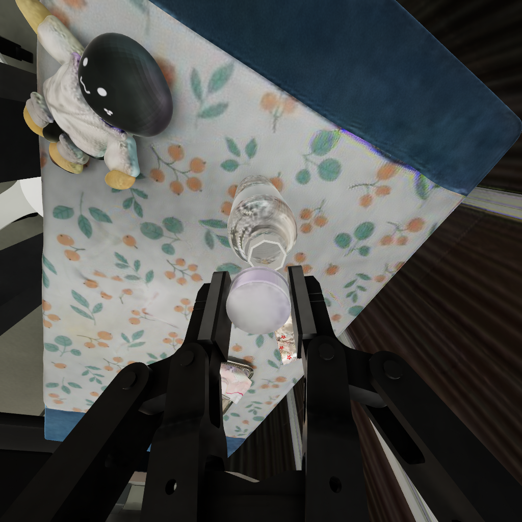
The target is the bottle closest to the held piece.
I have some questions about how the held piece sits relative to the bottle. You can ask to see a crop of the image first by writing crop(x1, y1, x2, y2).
crop(180, 220, 310, 350)
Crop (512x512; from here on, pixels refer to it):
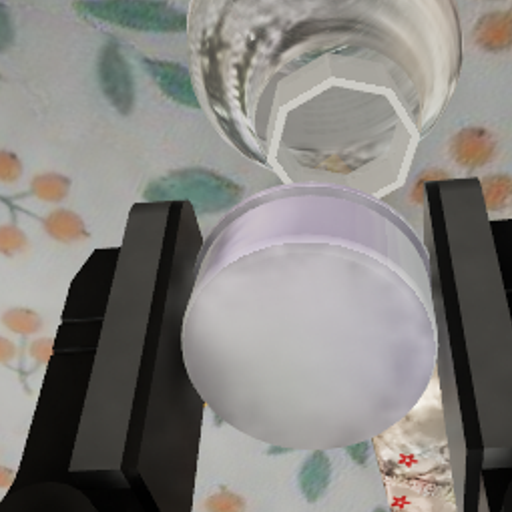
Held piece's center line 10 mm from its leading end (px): [310, 335]
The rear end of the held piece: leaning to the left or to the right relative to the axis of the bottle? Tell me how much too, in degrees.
Left, 4.4°
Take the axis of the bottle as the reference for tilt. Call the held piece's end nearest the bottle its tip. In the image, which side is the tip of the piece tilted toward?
Right
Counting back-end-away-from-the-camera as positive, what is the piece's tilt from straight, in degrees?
-6.0 degrees
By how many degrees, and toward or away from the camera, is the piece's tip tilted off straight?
6.0 degrees, away from the camera.
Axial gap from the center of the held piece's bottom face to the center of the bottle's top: 35.2 mm
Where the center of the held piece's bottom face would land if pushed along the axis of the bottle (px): [303, 160]
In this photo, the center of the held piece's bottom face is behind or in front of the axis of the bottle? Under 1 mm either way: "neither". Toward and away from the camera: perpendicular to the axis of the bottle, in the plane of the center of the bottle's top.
Behind
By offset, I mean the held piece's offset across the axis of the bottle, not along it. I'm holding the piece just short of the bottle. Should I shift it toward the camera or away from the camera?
I should shift it toward the camera.
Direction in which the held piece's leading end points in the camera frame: [0.03, -0.40, 0.92]
